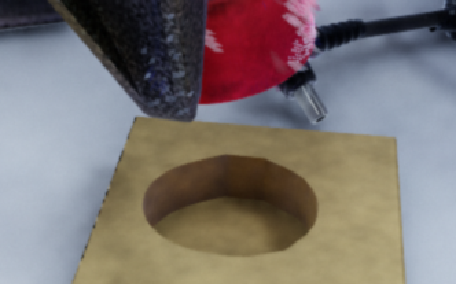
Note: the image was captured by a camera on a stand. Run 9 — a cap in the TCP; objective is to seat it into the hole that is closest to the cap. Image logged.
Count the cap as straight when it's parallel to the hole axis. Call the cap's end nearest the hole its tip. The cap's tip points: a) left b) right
b

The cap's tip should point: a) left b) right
a

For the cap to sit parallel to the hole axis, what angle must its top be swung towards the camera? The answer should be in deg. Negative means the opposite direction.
-3.7

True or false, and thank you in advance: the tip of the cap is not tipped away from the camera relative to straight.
False

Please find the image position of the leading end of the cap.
(235, 58)

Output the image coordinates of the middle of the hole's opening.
(233, 202)

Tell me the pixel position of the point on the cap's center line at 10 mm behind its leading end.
(223, 7)

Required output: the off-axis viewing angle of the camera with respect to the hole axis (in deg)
54.5

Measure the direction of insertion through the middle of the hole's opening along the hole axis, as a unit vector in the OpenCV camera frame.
[-0.06, 0.76, 0.64]

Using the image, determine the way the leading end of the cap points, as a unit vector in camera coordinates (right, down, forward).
[0.16, 0.71, 0.69]

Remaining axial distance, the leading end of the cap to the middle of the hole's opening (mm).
31.6 mm

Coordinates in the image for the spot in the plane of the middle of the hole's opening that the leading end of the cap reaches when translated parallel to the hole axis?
(233, 200)

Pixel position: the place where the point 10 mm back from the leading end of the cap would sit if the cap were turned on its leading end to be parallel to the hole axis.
(236, 5)
